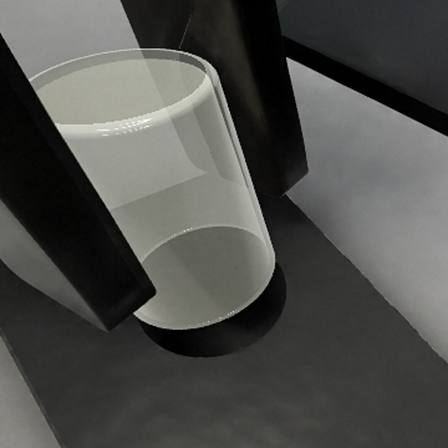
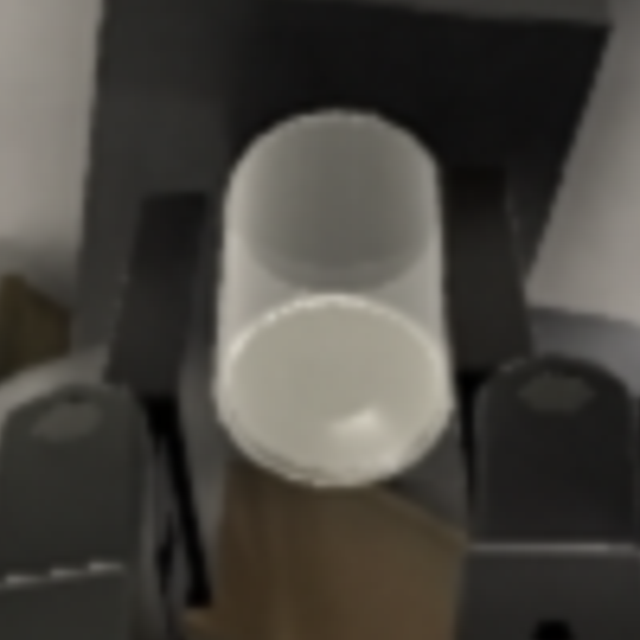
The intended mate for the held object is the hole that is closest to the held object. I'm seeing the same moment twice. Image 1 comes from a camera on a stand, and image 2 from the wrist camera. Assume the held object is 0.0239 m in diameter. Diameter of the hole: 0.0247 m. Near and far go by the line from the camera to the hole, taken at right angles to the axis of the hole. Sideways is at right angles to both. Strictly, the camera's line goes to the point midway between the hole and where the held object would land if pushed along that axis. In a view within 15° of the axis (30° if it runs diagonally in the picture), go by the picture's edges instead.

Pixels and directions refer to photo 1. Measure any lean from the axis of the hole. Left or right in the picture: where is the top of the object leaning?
Left
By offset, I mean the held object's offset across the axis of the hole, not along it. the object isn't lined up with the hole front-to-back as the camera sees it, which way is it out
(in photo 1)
back, away from the camera
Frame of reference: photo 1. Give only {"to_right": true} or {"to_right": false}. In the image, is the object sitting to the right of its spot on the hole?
{"to_right": false}
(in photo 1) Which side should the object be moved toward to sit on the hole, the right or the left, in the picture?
right
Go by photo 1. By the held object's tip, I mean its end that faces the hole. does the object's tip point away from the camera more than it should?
no
